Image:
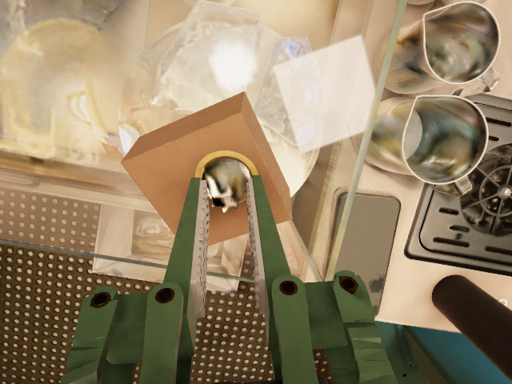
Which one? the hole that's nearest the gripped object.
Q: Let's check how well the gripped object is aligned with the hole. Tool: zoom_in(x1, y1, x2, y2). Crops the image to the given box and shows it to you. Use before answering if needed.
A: zoom_in(160, 100, 270, 210)
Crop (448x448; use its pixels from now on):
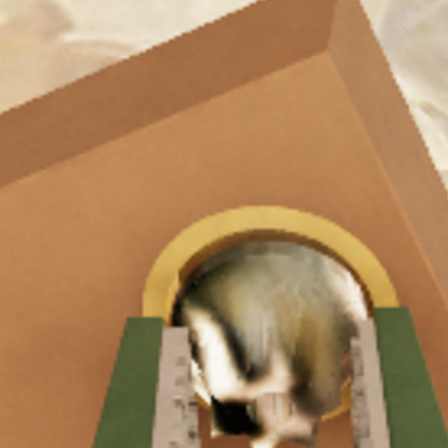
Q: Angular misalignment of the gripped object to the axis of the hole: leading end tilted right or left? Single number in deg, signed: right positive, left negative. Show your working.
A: Leading end at [269, 324]
10 mm back along its center line: [270, 370]
If it were straight, that would be at [261, 365]
The difference has a component of 9.6 px right
At about 7.66 px/mm, that's 9.6 / 7.66 = 1.3 mm
Its tail end leans asin(1.3 / 10) = 7° that way, so its leading end points left
Answer: -7
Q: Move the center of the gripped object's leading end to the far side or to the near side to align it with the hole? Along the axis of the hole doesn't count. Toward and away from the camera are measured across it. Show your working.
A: Leading end at [269, 324], hole at [271, 322]
Gap along the axis ≈ 3.2 mm
Pushed straight in, it lands at [271, 312]
Its miss has a component of 10.1 px to the near side
Scale that way ≈ 6.11 px/mm
Offset = 10.1 / 6.11 = 1.7 mm
Answer: far side
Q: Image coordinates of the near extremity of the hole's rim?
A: [288, 231]
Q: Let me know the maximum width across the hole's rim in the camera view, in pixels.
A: 211 px
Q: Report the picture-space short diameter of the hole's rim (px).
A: 177 px
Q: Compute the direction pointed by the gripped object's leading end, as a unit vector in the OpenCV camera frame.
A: [-0.08, -0.62, 0.78]
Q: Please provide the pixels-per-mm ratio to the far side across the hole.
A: 6.1
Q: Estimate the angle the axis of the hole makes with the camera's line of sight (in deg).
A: 33°
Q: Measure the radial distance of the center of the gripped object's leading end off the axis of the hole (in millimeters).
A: 1.7 mm
